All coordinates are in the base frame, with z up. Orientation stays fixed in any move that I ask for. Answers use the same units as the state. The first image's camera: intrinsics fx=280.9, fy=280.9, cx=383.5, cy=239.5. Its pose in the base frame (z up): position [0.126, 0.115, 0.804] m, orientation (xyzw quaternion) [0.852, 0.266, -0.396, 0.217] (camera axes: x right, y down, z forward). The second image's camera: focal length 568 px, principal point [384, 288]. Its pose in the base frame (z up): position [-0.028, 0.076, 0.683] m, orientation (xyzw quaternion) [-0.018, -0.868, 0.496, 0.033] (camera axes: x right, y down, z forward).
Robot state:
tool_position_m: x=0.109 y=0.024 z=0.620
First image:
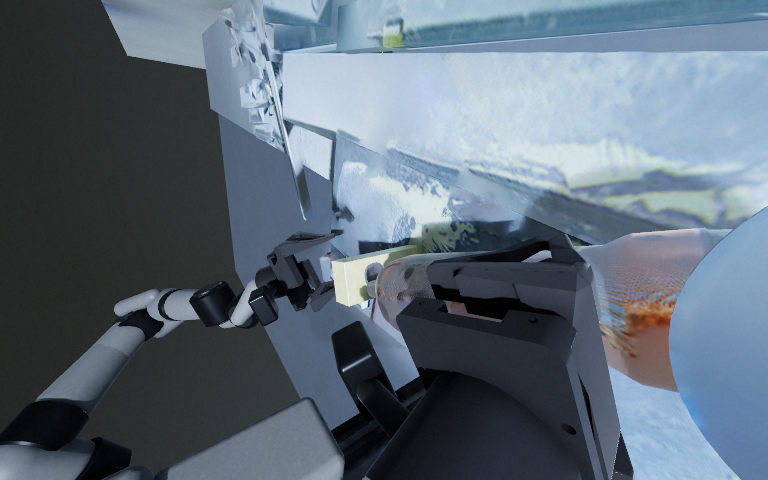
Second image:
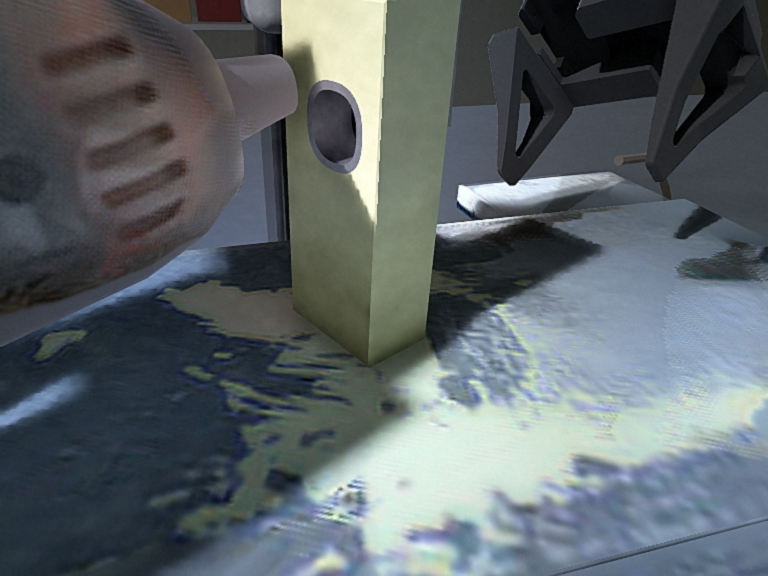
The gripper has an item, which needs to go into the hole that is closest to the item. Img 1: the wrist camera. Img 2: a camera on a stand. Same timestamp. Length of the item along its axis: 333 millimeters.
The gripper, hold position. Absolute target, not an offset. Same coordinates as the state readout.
x=0.109 y=0.024 z=0.620
